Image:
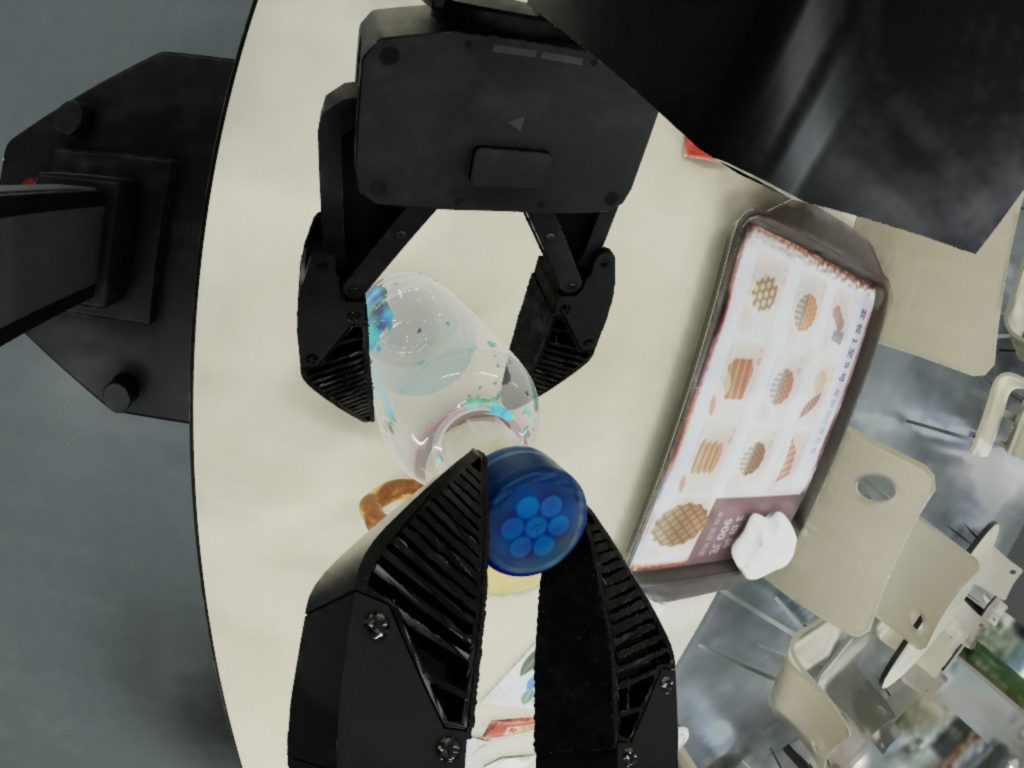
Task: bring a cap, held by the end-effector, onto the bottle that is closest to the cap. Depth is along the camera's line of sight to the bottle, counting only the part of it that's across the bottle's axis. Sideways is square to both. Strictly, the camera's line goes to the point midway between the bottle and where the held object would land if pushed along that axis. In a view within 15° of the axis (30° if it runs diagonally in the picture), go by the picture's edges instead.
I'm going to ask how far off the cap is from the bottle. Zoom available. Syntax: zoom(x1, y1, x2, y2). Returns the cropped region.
zoom(390, 360, 630, 600)
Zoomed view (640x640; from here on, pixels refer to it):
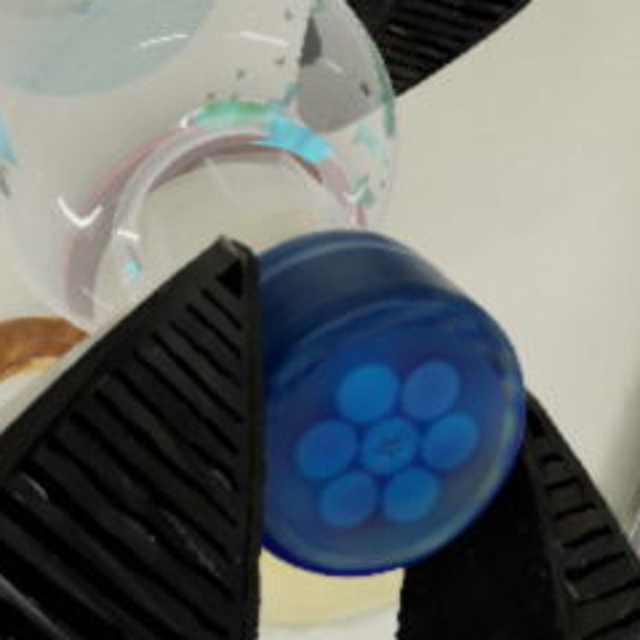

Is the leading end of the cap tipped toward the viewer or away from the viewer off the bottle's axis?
Away

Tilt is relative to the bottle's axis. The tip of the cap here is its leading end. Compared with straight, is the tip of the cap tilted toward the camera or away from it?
The tip is tilted 5° away from the camera.

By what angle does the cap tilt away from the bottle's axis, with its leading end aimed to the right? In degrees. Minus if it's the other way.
-6

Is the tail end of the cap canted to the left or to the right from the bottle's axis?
Right

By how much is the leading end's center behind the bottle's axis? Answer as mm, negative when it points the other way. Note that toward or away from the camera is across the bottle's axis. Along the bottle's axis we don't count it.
-5

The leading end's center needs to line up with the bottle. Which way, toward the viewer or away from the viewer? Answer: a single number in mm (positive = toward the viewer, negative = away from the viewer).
-5
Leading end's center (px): [320, 371]
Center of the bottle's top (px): [271, 288]
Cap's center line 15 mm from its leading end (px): [382, 438]
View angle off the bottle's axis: 35°
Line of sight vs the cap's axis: 34°
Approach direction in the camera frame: [-0.32, -0.35, 0.88]
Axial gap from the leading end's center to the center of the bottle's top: 25 mm
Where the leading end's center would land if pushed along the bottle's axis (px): [251, 256]
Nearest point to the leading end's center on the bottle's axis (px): [342, 406]
